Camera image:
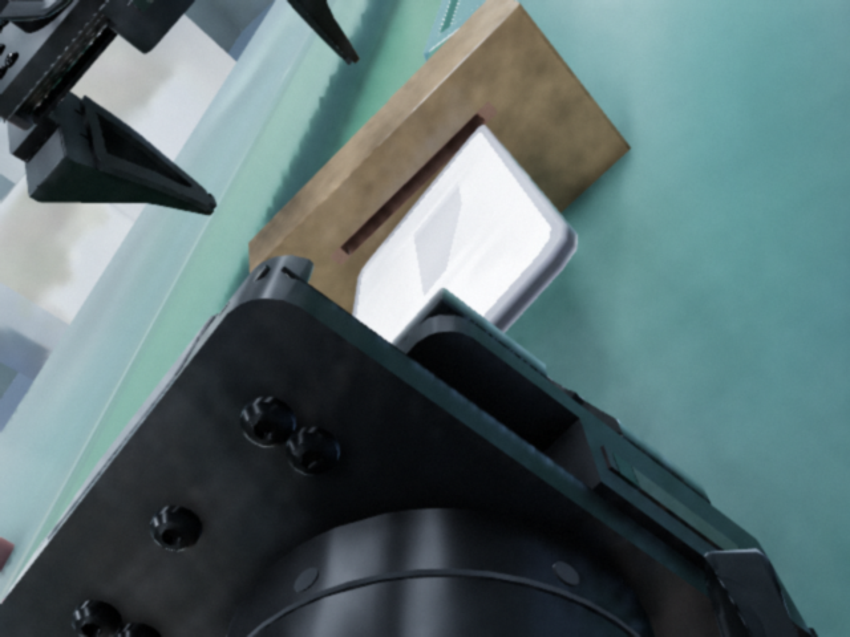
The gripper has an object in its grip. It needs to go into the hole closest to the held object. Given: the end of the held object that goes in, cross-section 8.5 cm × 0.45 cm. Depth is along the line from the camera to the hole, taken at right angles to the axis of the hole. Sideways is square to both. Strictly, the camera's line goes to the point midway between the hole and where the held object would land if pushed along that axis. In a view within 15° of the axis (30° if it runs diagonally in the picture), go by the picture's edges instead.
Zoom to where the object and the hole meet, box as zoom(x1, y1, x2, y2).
zoom(290, 0, 680, 390)
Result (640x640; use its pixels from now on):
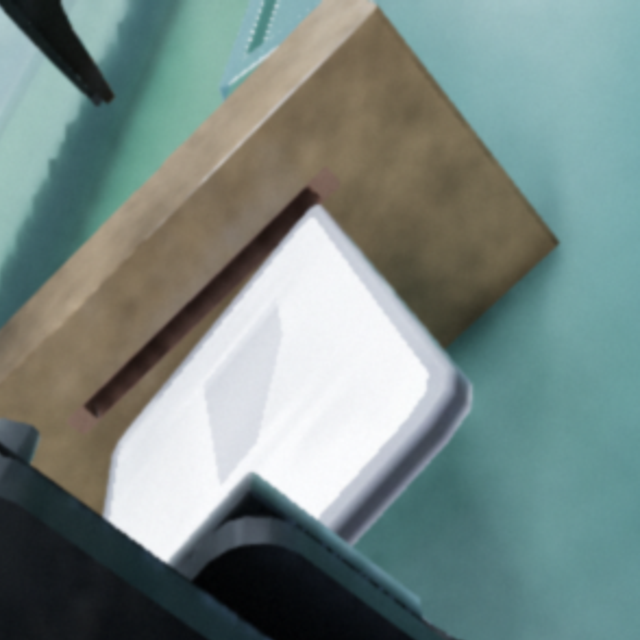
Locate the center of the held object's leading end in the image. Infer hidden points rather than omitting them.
[217, 332]
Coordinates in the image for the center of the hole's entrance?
[200, 305]
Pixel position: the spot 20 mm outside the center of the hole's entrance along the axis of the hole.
[215, 330]
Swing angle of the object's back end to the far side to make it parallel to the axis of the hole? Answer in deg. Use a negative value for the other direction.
+11.6
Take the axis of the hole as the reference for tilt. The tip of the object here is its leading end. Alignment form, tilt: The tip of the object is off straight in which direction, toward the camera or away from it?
The tip is off straight by 11.6° away from the camera.
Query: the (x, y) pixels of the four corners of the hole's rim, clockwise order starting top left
[82, 406], [308, 184], [323, 200], [98, 419]
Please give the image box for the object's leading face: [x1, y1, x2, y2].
[123, 212, 318, 444]
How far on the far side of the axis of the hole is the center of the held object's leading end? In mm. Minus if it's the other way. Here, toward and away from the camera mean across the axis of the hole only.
+2.0
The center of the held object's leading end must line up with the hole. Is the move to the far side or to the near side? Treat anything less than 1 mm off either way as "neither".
near side
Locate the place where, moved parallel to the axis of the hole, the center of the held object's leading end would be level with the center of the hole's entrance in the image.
[204, 310]
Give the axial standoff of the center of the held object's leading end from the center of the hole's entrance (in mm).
17.0 mm
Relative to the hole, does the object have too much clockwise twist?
No.
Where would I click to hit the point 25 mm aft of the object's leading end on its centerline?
[220, 355]
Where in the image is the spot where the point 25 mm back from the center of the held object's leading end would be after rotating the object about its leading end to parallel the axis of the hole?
[239, 367]
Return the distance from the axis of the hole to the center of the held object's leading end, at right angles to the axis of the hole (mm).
2.0 mm
